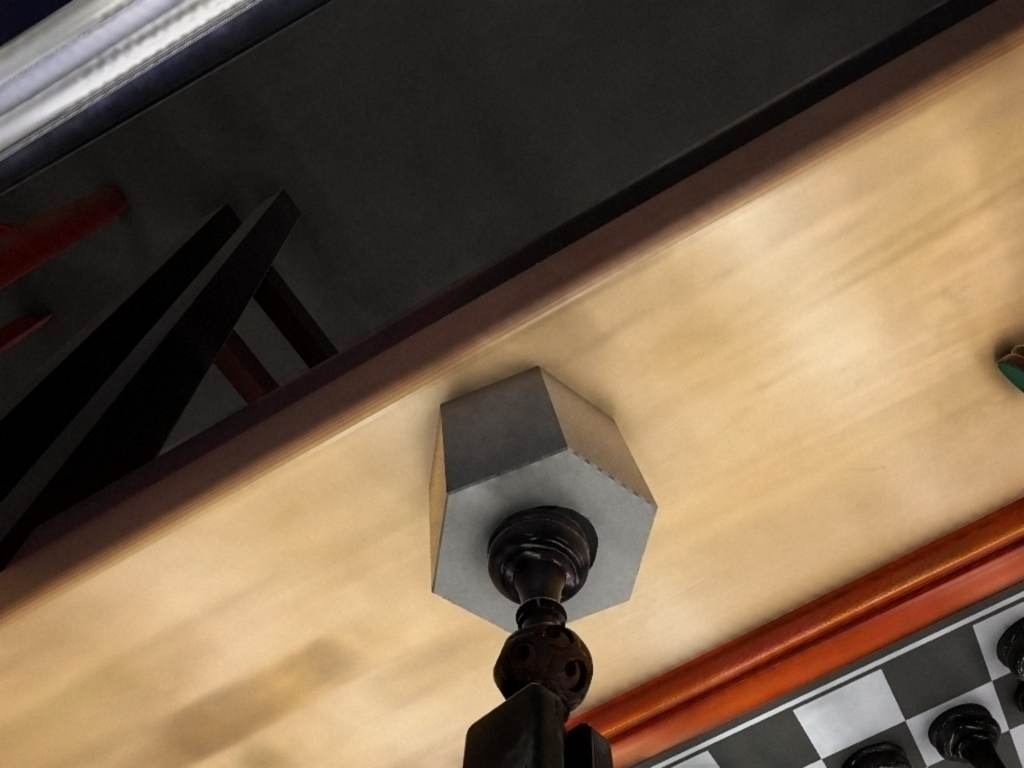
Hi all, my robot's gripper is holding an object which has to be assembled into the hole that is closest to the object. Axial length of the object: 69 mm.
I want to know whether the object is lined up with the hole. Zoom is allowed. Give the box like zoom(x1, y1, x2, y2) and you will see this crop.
zoom(400, 420, 740, 760)
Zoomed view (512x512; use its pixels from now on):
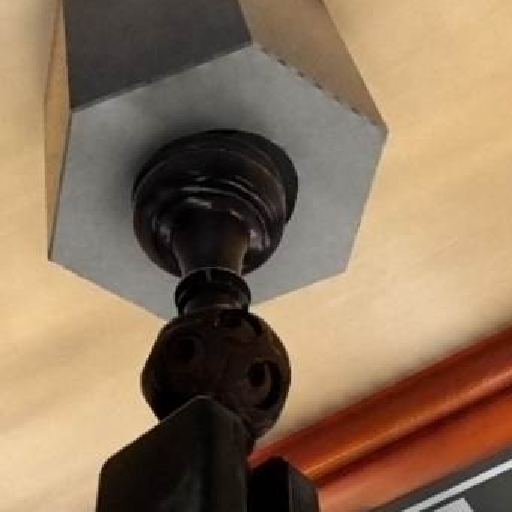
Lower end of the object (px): (207, 192)
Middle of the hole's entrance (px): (217, 197)
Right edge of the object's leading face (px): (283, 180)
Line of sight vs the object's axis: 39°
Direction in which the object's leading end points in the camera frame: [0.01, -0.44, 0.90]
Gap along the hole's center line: 1.9 mm
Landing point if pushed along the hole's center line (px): (206, 186)
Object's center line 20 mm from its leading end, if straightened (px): (225, 269)

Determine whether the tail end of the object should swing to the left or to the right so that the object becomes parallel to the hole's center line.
Right

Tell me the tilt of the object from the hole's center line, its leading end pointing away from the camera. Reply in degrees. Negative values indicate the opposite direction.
2

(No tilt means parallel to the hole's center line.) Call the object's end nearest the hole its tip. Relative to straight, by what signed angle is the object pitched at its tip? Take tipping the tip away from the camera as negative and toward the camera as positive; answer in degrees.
-2°

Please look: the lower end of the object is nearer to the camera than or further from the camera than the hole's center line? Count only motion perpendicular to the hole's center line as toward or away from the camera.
Nearer
